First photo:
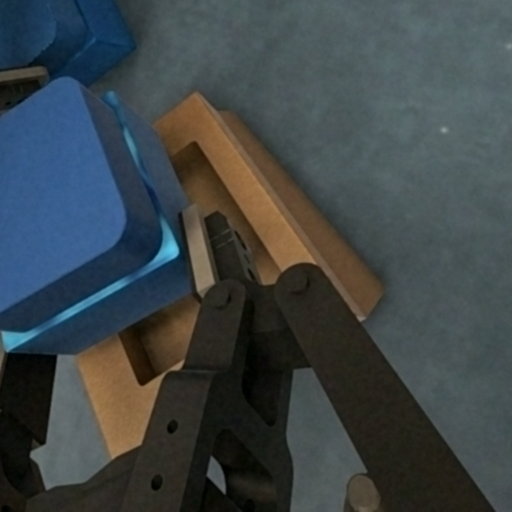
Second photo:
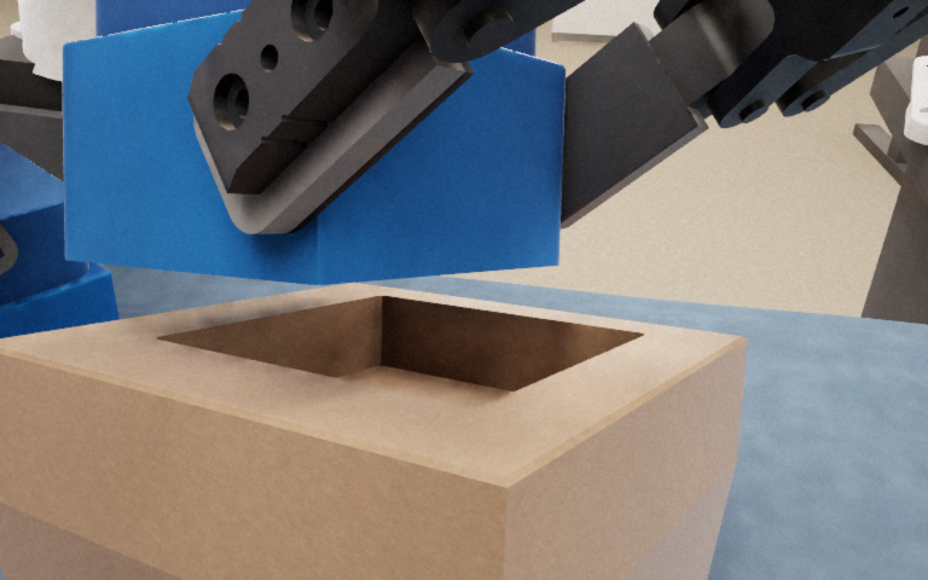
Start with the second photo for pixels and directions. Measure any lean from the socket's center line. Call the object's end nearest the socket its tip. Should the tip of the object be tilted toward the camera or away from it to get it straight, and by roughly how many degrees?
Away from the camera, 3°

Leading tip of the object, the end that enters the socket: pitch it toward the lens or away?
Away

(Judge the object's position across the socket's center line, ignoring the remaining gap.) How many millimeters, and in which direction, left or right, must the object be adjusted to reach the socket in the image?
17 mm, right

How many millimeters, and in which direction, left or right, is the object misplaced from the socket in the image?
17 mm, left
